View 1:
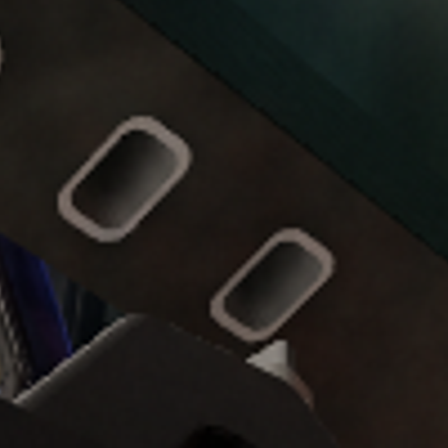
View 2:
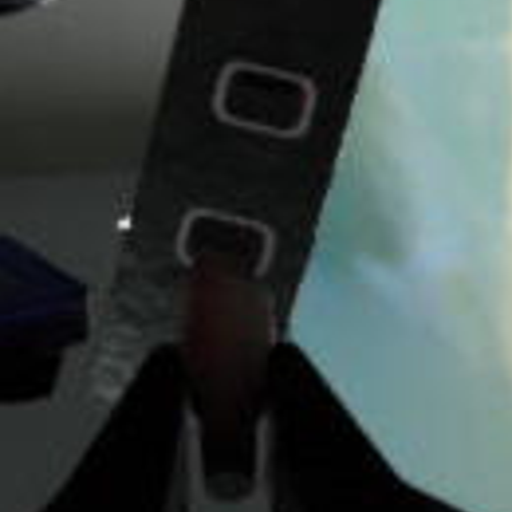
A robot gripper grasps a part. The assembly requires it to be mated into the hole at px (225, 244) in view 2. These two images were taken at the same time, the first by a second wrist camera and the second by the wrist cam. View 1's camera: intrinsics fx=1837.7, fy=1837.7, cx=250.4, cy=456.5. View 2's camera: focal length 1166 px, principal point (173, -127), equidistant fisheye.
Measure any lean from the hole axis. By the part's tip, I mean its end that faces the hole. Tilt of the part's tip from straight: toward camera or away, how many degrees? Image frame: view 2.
Toward, 15°
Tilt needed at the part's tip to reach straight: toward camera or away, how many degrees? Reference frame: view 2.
Away, 15°
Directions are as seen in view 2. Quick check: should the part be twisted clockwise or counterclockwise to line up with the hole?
counterclockwise
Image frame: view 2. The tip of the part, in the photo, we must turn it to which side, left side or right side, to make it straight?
right
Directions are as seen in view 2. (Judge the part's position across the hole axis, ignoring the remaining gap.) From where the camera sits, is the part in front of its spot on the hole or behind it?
in front
